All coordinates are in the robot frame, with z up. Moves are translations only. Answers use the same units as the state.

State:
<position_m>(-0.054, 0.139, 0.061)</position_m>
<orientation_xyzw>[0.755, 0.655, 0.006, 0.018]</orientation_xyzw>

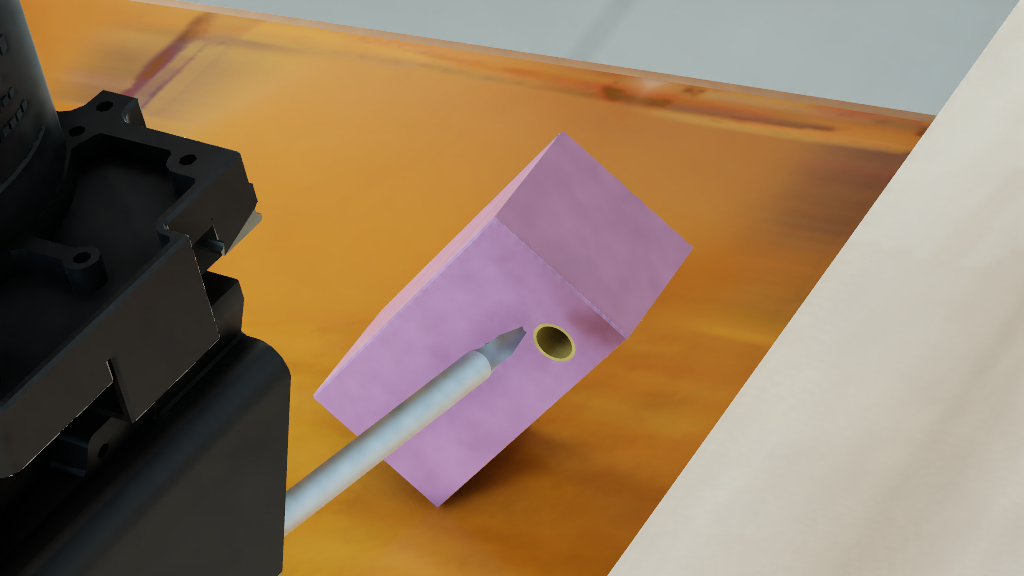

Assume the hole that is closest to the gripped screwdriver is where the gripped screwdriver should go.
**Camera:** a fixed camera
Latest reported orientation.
[0.755, 0.655, 0.006, 0.018]
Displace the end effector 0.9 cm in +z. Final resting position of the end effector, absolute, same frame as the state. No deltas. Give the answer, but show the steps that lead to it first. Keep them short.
Now at (-0.054, 0.139, 0.061)
Move by (0.000, 0.000, 0.009)
x: -0.054 + 0.000 = -0.054
y: 0.139 + 0.000 = 0.139
z: 0.061 + 0.009 = 0.070
Answer: (-0.054, 0.139, 0.070)
